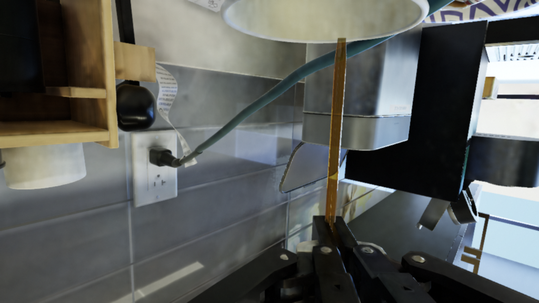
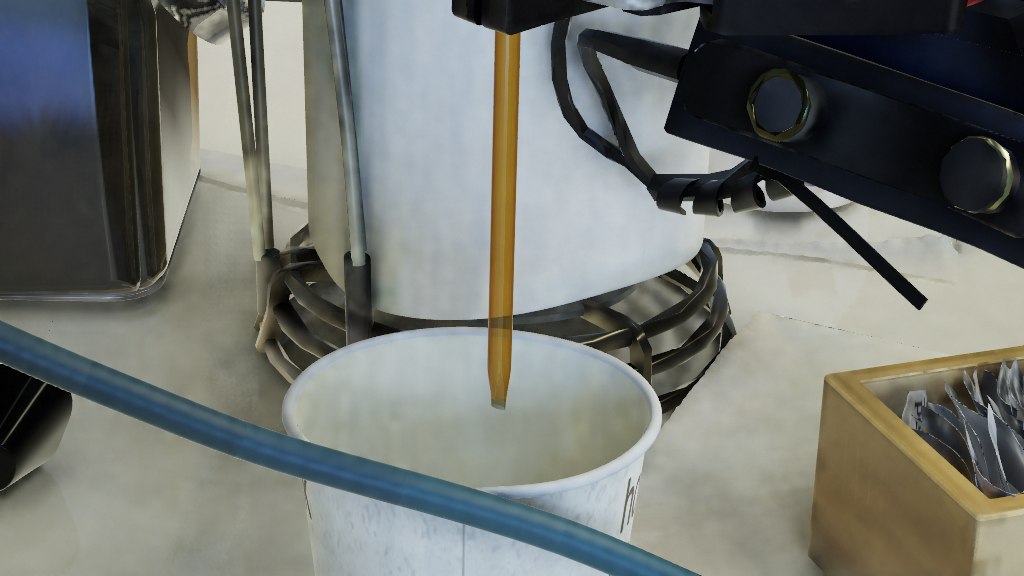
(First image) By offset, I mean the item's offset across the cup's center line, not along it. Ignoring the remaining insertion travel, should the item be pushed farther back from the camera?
No.
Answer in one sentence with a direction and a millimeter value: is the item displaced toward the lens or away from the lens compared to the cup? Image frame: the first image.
It is displaced 6.2 mm away from the lens.
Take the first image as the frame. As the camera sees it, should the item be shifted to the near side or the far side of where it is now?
the near side
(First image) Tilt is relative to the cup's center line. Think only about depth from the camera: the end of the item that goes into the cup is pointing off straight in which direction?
Toward the camera
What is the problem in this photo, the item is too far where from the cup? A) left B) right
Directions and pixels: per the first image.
B
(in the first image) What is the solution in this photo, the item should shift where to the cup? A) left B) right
A
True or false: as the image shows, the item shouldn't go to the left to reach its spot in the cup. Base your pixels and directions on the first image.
False
